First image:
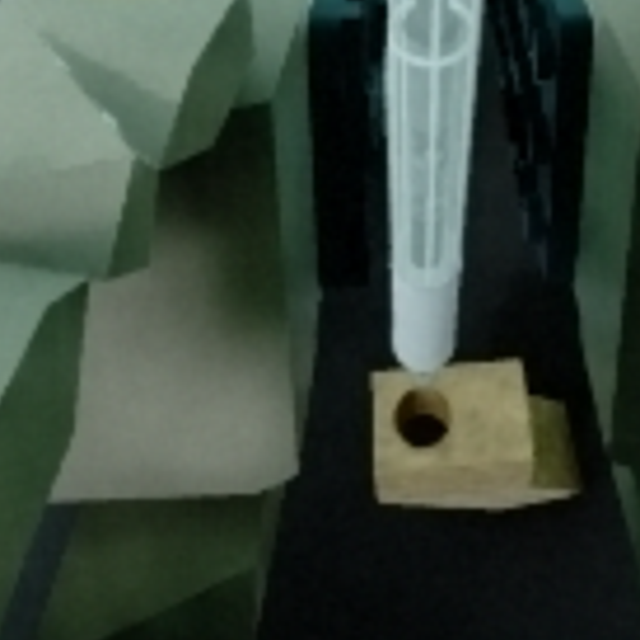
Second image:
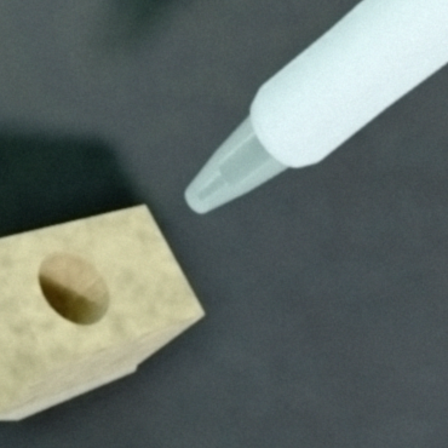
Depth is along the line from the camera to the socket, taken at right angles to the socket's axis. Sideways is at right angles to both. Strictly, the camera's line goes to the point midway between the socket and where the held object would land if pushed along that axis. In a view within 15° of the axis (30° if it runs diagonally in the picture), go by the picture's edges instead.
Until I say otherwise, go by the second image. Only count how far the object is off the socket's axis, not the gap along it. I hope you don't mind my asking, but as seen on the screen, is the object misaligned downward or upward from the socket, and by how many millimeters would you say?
Downward, 2.5 mm
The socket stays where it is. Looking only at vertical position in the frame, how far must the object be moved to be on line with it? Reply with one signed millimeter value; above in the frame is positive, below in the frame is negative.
+2.5 mm
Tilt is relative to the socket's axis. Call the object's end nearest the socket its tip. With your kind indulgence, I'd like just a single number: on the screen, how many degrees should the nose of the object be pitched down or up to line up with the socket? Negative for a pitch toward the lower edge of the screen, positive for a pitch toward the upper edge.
-2°
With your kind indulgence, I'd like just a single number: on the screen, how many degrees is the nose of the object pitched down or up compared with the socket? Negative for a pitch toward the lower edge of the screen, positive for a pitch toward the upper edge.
+2°
